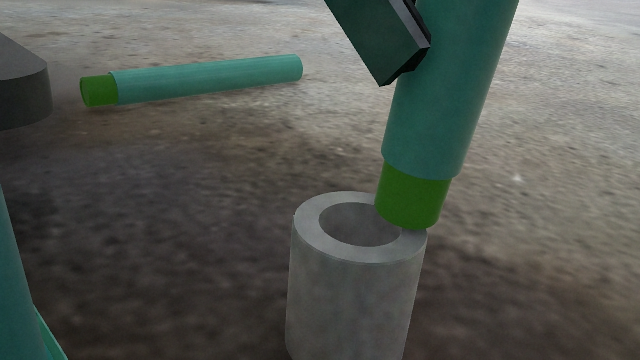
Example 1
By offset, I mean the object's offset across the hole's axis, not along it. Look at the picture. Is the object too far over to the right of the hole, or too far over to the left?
right
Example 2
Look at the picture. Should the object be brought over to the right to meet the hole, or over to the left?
left
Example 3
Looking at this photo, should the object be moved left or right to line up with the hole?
It should be moved left.
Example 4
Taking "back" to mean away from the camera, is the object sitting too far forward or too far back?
too far back
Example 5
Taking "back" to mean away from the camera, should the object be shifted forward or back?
forward
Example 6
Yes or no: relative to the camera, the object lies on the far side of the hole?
Yes
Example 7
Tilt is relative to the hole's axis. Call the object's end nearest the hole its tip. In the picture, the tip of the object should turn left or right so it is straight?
right
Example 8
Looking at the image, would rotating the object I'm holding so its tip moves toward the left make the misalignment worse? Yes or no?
Yes
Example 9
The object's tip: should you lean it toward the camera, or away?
toward
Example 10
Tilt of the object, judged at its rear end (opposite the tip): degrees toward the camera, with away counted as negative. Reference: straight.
3°
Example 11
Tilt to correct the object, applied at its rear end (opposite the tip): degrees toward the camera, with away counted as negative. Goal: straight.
-3°
